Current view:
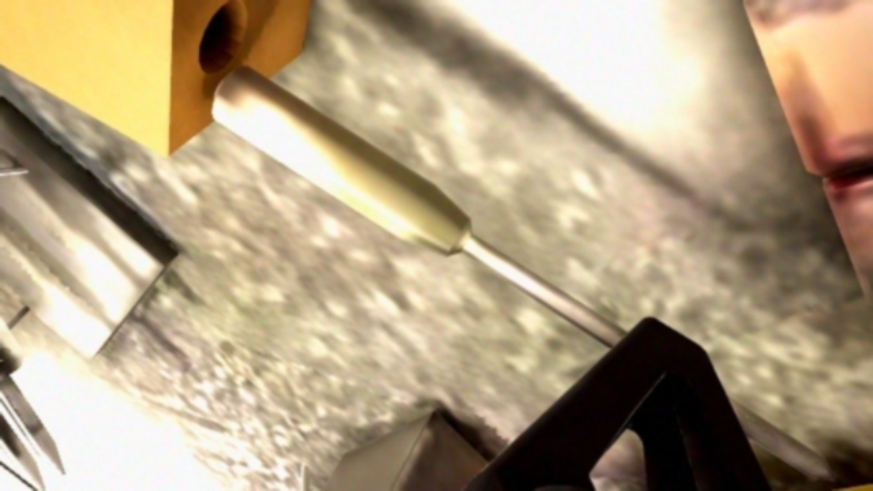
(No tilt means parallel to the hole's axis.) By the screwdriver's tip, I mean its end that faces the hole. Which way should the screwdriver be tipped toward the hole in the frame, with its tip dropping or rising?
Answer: dropping
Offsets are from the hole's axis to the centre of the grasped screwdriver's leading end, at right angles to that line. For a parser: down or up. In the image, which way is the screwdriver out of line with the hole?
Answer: down
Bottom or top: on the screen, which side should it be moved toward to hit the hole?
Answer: top
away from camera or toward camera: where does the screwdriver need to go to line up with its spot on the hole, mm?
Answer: toward camera, 5.3 mm
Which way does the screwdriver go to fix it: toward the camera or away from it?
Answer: Toward the camera, 5.3 mm.
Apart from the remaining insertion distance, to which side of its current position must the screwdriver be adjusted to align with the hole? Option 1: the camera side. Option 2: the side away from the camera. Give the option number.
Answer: 1
